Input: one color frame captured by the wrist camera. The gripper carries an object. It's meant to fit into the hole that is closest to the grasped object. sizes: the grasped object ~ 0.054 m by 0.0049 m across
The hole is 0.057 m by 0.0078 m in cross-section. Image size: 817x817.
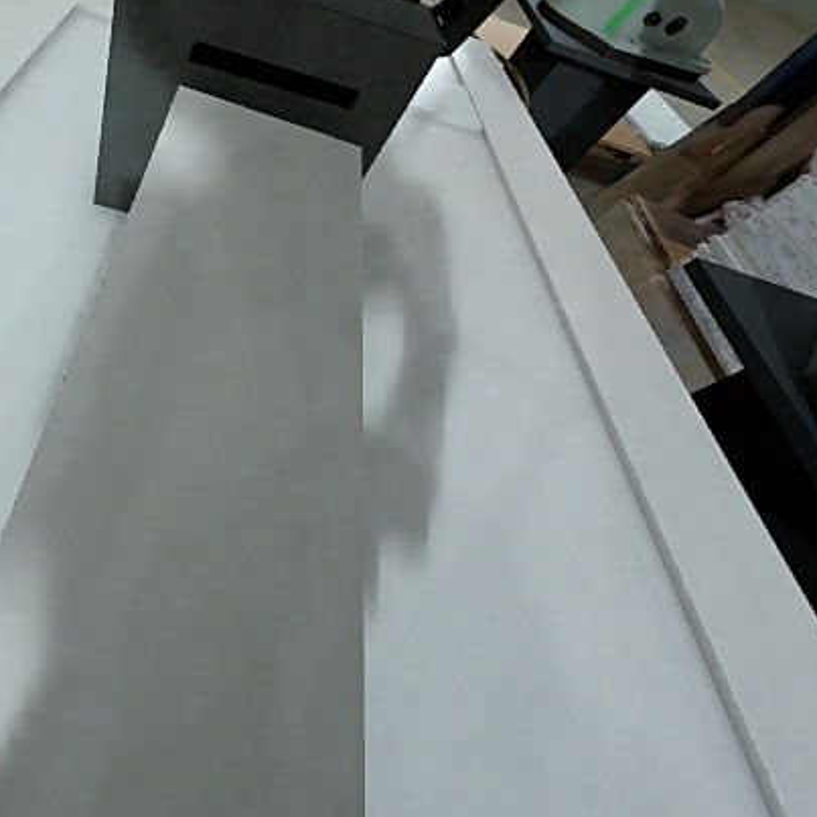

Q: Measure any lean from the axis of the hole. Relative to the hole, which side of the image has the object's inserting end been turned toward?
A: Right
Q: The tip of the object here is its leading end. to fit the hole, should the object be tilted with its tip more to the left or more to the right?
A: left
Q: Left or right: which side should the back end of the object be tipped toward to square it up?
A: Right
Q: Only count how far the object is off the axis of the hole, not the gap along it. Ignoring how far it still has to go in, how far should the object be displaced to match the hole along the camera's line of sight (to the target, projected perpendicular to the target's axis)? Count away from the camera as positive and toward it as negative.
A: +1.5 mm
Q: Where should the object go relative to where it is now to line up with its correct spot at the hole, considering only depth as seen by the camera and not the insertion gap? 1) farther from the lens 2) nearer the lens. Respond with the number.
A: 1
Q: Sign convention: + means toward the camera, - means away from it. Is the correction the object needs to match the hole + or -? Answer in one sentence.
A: The correction is -.
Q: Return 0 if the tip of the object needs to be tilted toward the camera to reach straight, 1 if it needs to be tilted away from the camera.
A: 1
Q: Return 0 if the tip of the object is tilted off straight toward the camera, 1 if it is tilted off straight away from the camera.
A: 0
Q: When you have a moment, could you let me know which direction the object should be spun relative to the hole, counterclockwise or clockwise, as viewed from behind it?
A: Counterclockwise
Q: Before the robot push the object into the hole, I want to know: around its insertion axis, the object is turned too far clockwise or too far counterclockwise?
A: Too far clockwise
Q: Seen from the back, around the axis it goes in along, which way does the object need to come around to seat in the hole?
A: Counterclockwise
